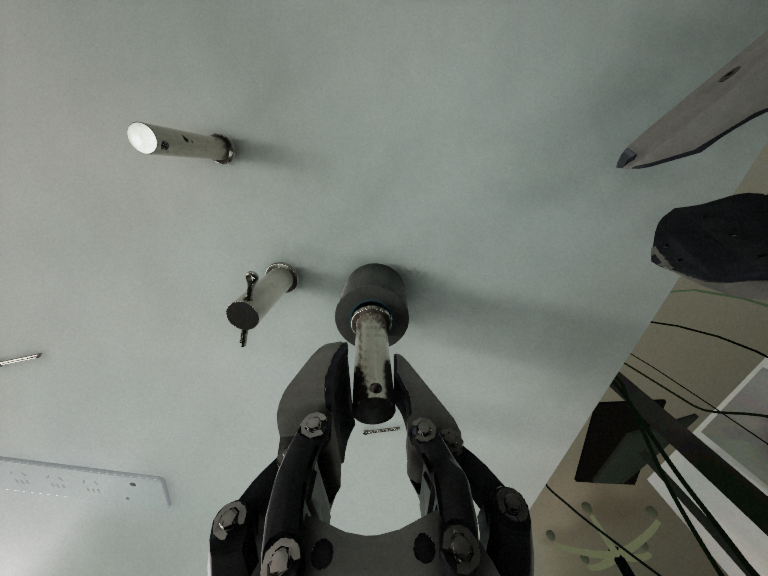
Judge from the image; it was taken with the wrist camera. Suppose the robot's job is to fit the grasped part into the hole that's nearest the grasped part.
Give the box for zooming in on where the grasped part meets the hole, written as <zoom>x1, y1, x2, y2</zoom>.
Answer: <zoom>260, 260, 460, 460</zoom>
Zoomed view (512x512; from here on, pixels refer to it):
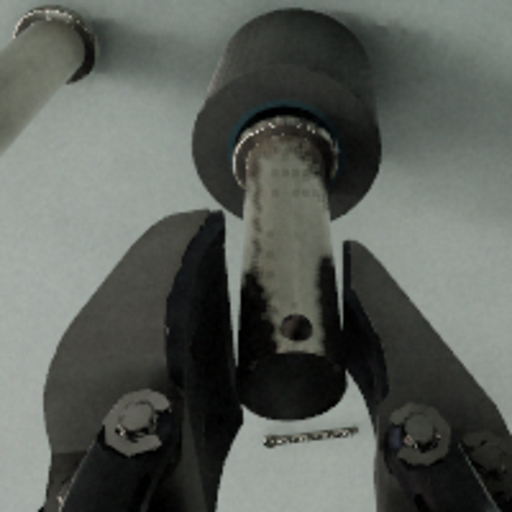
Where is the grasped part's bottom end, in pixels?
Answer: (284, 158)
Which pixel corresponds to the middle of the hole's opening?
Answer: (286, 153)
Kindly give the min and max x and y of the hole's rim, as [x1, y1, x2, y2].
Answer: [234, 106, 338, 197]
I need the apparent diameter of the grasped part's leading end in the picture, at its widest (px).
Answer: 104
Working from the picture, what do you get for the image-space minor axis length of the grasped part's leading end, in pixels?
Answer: 83
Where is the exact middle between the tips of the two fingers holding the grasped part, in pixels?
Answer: (289, 246)
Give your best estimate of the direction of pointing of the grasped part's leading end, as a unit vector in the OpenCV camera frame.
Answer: [-0.06, -0.51, 0.86]
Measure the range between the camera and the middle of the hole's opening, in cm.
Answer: 18.1 cm
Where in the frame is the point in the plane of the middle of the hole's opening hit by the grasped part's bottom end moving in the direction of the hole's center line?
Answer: (286, 147)
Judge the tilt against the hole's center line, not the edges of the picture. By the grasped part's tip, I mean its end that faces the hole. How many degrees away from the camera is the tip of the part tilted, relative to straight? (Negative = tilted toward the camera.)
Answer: -6.6°
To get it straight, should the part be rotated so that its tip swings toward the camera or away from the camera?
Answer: Away from the camera
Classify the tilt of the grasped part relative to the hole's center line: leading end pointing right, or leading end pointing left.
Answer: left
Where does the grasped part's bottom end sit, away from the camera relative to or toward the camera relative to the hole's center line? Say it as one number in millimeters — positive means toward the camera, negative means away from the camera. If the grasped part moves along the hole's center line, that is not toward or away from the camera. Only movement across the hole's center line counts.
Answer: 1.8
